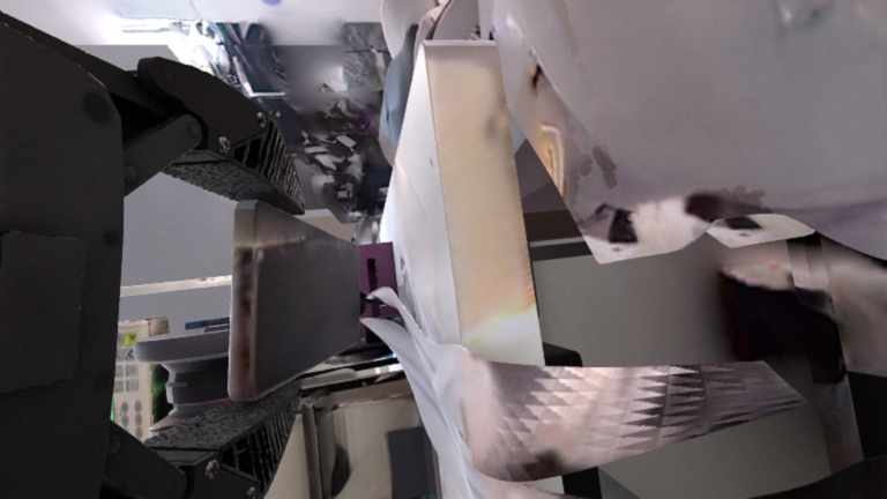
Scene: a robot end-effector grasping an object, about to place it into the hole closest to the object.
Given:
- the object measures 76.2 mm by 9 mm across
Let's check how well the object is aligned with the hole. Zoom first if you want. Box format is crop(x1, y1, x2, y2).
crop(210, 140, 510, 440)
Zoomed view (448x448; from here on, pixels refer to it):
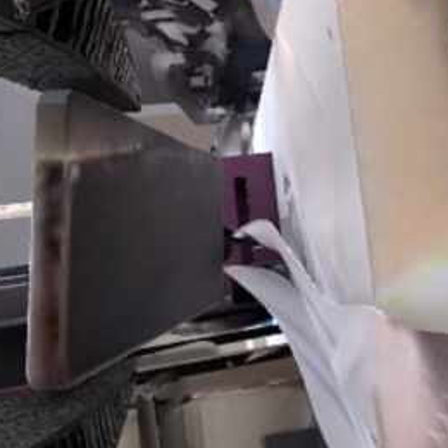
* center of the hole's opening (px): [244, 221]
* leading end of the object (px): [215, 229]
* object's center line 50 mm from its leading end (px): [188, 230]
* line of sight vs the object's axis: 14°
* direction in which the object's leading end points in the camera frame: [0.03, 0.10, 0.99]
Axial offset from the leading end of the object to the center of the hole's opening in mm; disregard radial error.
Unclear from nearly end-on: about 175 to 228 mm. A side view would settle it.
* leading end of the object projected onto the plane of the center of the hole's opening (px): [221, 229]
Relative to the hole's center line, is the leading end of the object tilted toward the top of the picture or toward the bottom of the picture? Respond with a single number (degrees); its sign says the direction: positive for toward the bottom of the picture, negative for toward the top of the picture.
-1
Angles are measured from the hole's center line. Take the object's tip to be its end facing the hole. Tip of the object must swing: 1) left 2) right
1
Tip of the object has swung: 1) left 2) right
2
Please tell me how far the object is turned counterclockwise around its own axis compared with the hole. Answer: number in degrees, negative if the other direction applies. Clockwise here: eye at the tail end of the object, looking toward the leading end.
-6
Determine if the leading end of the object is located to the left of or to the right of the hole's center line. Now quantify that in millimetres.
left, 19 mm
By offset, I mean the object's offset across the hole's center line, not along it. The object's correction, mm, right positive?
19 mm
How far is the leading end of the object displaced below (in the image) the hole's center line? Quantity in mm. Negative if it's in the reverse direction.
7
